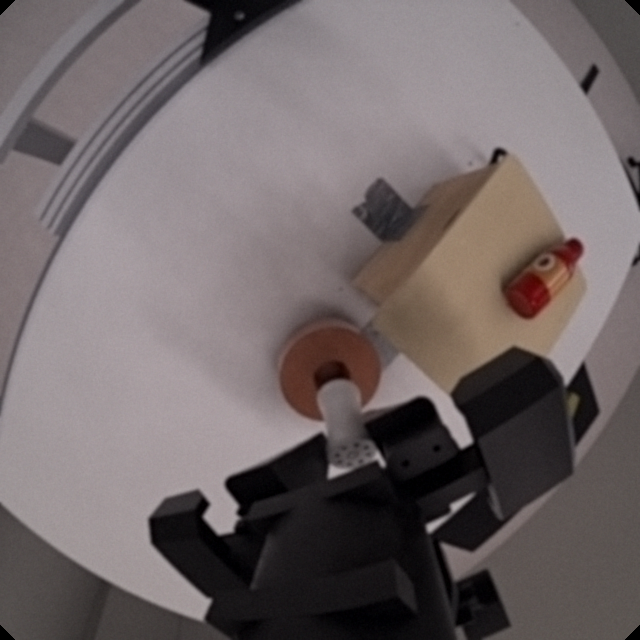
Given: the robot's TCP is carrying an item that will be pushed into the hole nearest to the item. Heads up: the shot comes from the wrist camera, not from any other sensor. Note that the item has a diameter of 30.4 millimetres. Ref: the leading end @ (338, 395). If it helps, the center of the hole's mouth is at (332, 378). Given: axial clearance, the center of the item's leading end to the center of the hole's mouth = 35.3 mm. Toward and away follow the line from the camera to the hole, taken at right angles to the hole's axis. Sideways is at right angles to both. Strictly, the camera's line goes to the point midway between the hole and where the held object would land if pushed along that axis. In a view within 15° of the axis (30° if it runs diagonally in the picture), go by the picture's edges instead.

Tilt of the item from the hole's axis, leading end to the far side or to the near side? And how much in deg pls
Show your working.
If it were straight, the item would be seen about 30° from end-on
It's seen about 42° from end-on
Its tail end leans 42 - 30 = 12° to the far side, so its leading end points to the near side
Answer: 12 deg to the near side
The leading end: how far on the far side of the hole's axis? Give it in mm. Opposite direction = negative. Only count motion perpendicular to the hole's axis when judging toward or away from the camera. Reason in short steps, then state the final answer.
Leading end at (338, 395), hole at (332, 378)
Gap along the axis ≈ 35.3 mm
Pushed straight in, it lands at (329, 376)
Its miss has a component of 2.9 px to the near side
Scale that way ≈ 1.08 px/mm
Offset = 2.9 / 1.08 = 2.7 mm
Answer: -2.7
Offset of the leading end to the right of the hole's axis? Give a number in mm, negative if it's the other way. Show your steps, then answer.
Leading end at (338, 395), hole at (332, 378)
Gap along the axis ≈ 35.3 mm
Pushed straight in, it lands at (329, 376)
Its miss has a component of 1.6 px left
Scale that way ≈ 1.21 px/mm
Offset = 1.6 / 1.21 = 1.3 mm
Answer: -1.3
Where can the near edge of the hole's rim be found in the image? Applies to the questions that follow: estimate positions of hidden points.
(324, 362)
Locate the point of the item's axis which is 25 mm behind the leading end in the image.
(344, 419)
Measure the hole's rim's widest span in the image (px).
38
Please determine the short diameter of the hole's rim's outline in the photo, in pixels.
34
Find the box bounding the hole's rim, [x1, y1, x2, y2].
[313, 360, 350, 395]
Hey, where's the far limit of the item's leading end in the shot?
(345, 408)
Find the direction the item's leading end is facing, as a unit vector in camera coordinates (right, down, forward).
[-0.11, -0.45, 0.89]
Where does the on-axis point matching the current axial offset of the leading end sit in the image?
(341, 397)
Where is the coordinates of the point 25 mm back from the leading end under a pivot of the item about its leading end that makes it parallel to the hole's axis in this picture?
(346, 412)
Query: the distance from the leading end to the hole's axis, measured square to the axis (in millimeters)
3.0
